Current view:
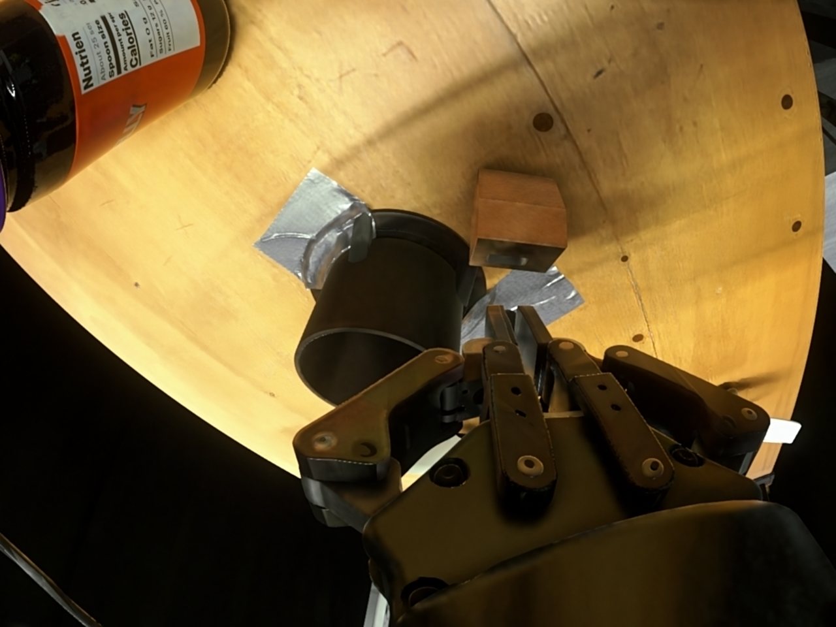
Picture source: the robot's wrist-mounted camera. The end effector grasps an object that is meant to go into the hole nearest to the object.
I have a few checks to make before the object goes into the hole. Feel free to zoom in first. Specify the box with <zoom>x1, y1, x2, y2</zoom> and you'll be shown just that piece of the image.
<zoom>440, 240, 540, 340</zoom>
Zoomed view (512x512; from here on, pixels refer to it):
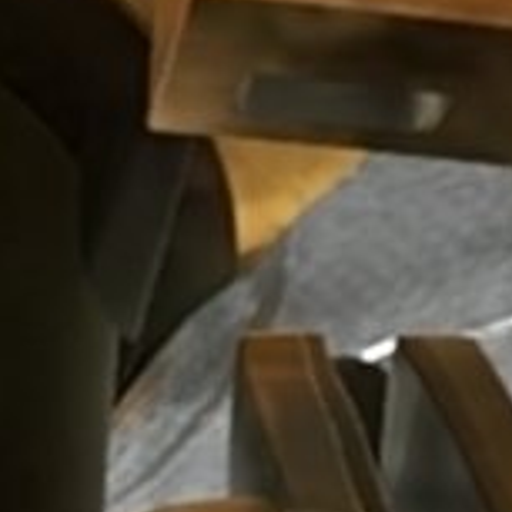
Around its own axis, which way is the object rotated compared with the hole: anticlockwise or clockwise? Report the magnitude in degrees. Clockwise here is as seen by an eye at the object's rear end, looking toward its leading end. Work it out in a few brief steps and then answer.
Across its leading end, its midline runs from (295, 361) to (384, 357)
Matched to the hole, that would run from (296, 359) to (383, 360)
So it's rolled about 12° anticlockwise
Answer: Anticlockwise, 12°
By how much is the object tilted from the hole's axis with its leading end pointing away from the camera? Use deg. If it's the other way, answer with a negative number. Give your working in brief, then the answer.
Leading end at (340, 359)
10 mm back along its center line: (345, 471)
If it were straight, that would be at (334, 471)
The difference has a component of 0.4 px nearer to the camera
At about 2.34 px/mm, that's 0.4 / 2.34 = 0.2 mm
Its rear end leans asin(0.2 / 10) = 1° that way, so its leading end points further from the camera
Answer: 1
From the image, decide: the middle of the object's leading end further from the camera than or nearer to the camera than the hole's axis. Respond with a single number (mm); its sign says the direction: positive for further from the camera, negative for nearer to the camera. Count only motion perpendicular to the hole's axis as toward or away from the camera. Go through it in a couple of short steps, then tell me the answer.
Leading end at (340, 359), hole at (339, 104)
Gap along the axis ≈ 19.2 mm
Pushed straight in, it lands at (348, 153)
Its miss has a component of 48.1 px further from the camera
Scale that way ≈ 4.13 px/mm
Offset = 48.1 / 4.13 = 11.6 mm
Answer: 11.6
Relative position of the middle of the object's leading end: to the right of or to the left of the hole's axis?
Right
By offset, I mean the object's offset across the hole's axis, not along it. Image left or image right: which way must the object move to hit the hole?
Image left
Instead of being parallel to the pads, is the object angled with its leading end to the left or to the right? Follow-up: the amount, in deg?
Can't tell exactly from this view: somewhere between 5° left and 30° right. I'd look again from closer, or from another side.
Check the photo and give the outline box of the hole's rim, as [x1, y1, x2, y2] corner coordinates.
[238, 74, 443, 133]
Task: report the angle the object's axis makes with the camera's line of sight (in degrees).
74°
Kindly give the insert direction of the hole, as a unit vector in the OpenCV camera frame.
[0.10, -0.97, 0.23]
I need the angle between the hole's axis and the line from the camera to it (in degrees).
68°
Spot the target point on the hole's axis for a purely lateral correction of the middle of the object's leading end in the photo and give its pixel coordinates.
(330, 322)
